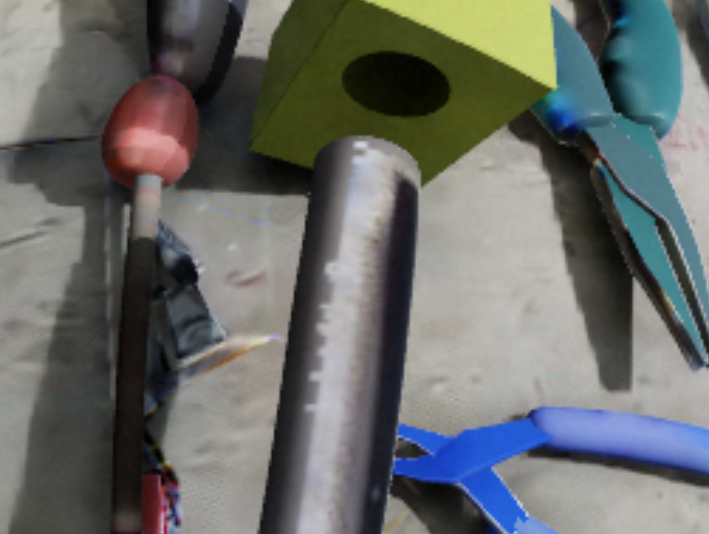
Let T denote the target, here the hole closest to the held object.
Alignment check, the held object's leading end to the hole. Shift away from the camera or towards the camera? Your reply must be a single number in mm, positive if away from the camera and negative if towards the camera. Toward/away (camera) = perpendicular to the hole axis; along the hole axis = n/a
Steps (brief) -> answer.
Leading end at (367, 166), hole at (396, 86)
Gap along the axis ≈ 18.9 mm
Pushed straight in, it lands at (376, 84)
Its miss has a component of 0.5 px towards the camera
Scale that way ≈ 3.29 px/mm
Offset = 0.5 / 3.29 = 0.2 mm
=> 0.2

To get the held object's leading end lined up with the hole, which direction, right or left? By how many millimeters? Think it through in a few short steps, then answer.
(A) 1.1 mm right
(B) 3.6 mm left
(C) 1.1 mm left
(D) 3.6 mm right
Leading end at (367, 166), hole at (396, 86)
Gap along the axis ≈ 18.9 mm
Pushed straight in, it lands at (376, 84)
Its miss has a component of 19.8 px left
Scale that way ≈ 5.43 px/mm
Offset = 19.8 / 5.43 = 3.6 mm
=> D

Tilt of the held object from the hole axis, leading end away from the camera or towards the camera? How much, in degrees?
3° away
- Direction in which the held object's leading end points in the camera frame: [0.11, -0.97, 0.21]
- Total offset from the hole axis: 3.7 mm
